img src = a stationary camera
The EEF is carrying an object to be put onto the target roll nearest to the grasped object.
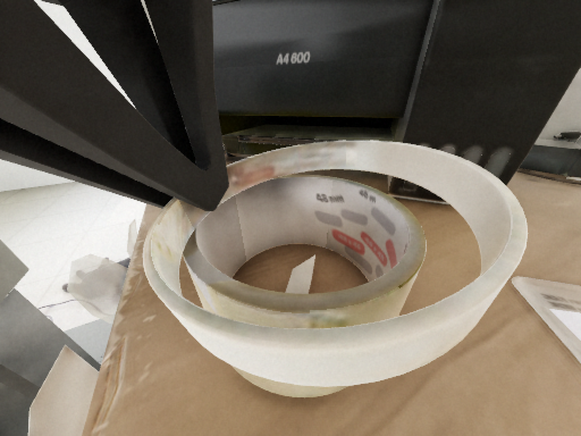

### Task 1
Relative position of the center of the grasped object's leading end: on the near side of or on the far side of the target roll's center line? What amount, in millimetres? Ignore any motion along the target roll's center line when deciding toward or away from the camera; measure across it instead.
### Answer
Near side, 16.5 mm
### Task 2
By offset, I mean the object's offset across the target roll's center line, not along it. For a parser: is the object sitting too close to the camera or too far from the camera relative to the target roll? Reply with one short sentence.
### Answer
It is too close to the camera.
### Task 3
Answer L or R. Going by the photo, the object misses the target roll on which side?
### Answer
R
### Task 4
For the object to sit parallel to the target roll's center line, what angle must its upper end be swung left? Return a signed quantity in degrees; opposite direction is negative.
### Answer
-8
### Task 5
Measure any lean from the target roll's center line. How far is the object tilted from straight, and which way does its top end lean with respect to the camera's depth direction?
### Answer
3 degrees, top end toward the camera
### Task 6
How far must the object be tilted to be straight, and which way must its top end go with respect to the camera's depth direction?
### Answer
3 degrees, top end away from the camera
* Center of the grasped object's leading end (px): (312, 217)
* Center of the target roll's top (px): (300, 210)
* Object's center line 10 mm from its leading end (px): (308, 189)
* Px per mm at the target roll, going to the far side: 1.2
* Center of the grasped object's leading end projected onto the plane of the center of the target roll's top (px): (311, 235)
